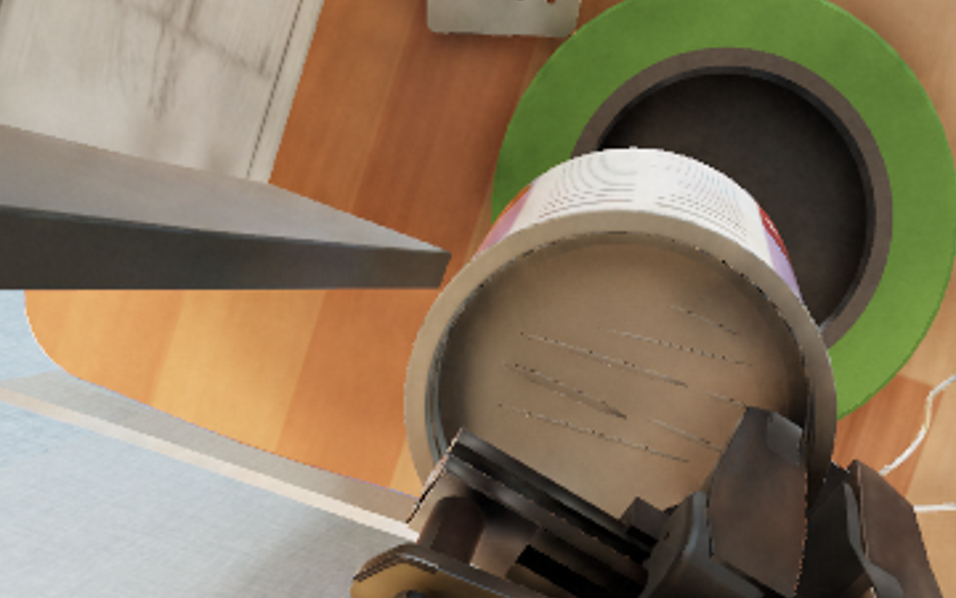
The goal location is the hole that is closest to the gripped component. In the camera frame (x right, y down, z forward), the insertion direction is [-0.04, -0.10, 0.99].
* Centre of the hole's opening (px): (727, 218)
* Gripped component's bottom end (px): (635, 311)
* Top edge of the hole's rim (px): (727, 65)
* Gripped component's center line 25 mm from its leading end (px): (629, 355)
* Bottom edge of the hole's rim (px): (726, 367)
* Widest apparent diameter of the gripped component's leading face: 325 px
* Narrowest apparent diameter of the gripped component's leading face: 307 px
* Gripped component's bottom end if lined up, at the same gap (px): (738, 211)
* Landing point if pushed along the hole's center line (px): (637, 305)
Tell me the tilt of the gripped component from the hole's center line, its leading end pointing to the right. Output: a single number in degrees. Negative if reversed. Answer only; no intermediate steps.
+1.4
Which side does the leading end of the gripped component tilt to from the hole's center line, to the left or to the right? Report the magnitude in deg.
1.4° right
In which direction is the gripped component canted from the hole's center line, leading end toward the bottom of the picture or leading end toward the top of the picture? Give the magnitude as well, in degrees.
15.7° up
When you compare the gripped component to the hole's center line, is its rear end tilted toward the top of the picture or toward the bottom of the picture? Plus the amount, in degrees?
15.7° down
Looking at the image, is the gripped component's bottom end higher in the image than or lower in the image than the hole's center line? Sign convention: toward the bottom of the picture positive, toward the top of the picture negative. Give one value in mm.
+19.0
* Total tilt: 15.8°
